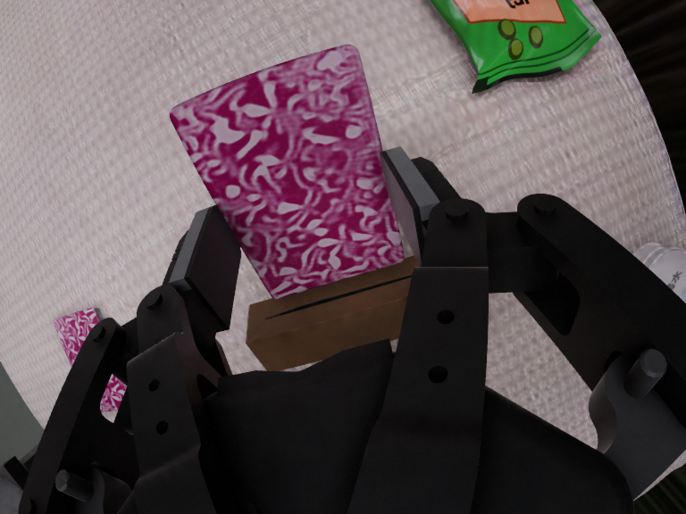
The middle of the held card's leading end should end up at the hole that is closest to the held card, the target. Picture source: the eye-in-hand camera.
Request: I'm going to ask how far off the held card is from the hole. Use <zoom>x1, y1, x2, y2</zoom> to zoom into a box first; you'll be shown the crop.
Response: <zoom>100, 0, 520, 420</zoom>
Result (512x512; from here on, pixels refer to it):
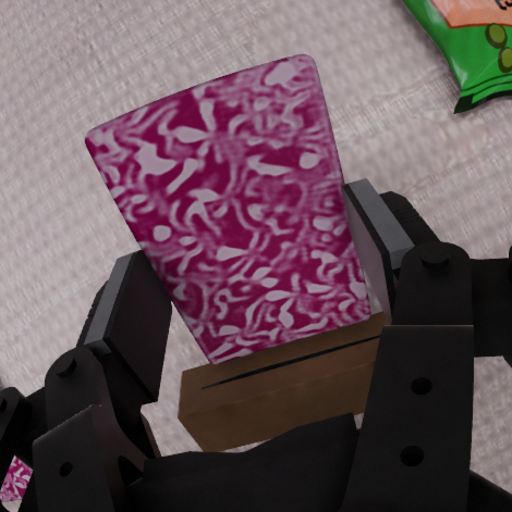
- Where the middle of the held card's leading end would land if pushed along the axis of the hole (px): (295, 355)
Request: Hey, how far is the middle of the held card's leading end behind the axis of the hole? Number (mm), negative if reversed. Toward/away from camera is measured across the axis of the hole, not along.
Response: 2.4
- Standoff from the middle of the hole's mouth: 6.3 mm
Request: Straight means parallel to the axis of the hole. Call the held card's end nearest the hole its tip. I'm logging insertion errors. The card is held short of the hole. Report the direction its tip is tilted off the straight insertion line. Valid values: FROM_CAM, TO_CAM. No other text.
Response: FROM_CAM
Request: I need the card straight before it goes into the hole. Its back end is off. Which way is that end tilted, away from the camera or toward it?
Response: Toward the camera.
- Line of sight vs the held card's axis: 44 degrees
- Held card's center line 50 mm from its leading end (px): (240, 218)
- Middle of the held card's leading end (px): (290, 342)
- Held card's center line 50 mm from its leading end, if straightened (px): (239, 210)
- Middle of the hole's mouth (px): (297, 359)
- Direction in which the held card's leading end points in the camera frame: [0.25, 0.69, 0.68]
